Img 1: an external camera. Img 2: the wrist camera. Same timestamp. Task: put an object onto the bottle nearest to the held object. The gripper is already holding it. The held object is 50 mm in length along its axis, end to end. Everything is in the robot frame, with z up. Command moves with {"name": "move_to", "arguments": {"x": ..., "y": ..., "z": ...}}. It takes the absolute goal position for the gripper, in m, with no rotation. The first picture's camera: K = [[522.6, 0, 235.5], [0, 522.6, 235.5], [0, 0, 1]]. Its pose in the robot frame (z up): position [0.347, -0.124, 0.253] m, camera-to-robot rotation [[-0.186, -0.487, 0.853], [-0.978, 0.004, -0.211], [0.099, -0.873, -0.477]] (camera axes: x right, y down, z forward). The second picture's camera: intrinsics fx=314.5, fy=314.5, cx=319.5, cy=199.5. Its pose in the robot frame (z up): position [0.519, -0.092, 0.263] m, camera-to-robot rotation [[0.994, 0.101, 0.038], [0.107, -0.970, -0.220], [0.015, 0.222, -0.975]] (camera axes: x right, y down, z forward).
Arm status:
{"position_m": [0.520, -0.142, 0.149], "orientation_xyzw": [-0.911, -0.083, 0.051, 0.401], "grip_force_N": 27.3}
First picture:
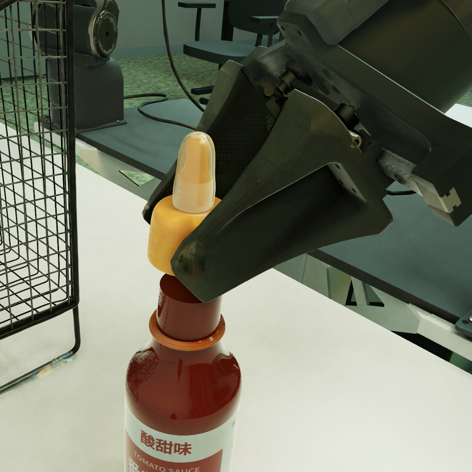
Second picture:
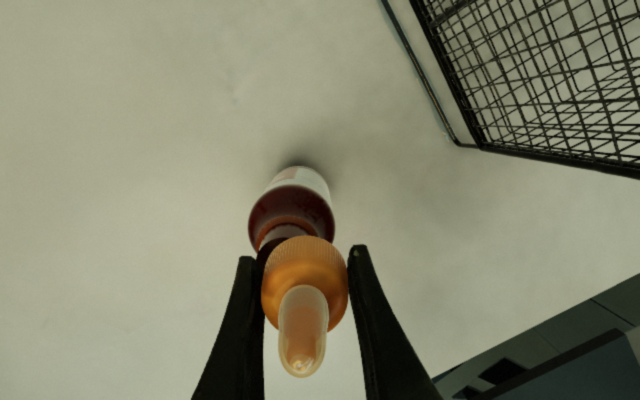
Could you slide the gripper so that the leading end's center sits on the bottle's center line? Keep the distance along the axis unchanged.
{"name": "move_to", "arguments": {"x": 0.511, "y": -0.142, "z": 0.149}}
